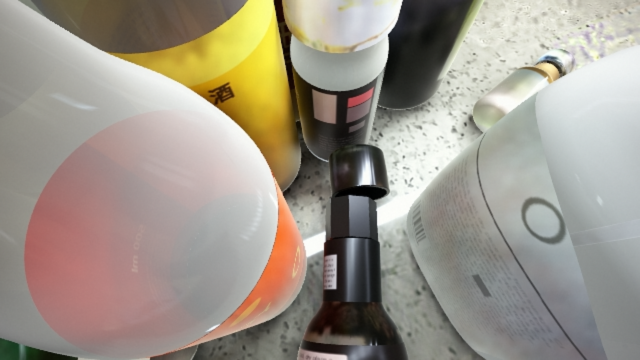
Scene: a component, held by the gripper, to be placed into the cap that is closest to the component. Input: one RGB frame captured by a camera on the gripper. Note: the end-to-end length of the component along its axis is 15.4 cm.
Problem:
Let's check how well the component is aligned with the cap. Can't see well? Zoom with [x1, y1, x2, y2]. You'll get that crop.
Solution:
[240, 80, 520, 360]
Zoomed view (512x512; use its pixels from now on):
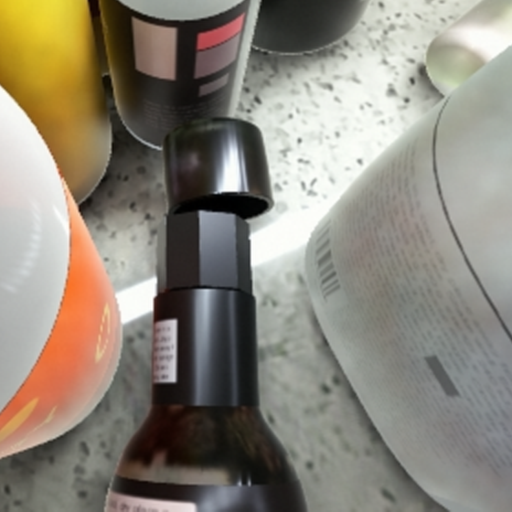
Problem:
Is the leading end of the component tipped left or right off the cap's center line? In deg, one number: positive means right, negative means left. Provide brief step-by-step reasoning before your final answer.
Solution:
Leading end at (202, 224)
50 mm back along its center line: (205, 398)
If it were straight, that would be at (220, 398)
The difference has a component of 14.9 px left
At about 3.62 px/mm, that's 14.9 / 3.62 = 4.1 mm
Its rear end leans asin(4.1 / 50) = 5° that way, so its leading end points right
So: +5
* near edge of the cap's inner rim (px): (219, 195)
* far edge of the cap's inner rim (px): (221, 222)
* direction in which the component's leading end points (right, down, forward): [0.02, -0.93, 0.35]
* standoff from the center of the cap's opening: 4.7 mm
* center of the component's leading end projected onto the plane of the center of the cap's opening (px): (201, 210)
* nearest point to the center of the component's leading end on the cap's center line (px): (222, 224)
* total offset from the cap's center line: 6.3 mm
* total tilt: 5°
